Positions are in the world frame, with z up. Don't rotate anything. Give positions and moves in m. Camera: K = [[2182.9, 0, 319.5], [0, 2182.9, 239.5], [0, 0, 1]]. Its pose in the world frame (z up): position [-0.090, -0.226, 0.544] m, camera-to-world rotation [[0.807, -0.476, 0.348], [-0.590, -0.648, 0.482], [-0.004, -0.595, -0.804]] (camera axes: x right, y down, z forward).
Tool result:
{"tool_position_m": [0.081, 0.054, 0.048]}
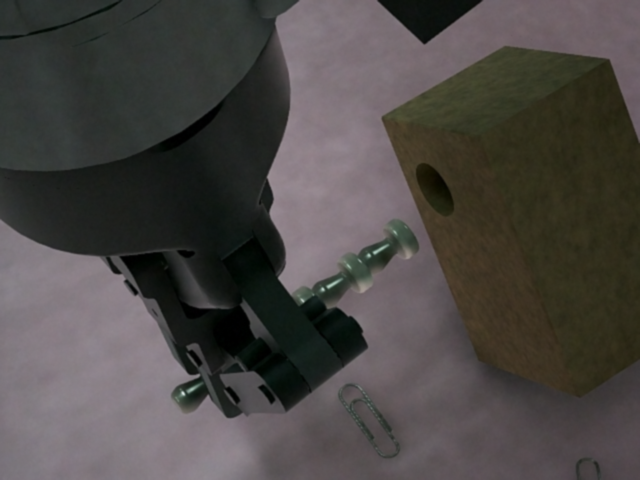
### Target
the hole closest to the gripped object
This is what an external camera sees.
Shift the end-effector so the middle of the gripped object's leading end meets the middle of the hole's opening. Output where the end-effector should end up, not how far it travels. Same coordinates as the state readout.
[0.095, 0.060, 0.052]
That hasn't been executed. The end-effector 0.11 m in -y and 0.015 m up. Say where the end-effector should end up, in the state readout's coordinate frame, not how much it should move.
[0.081, -0.056, 0.063]
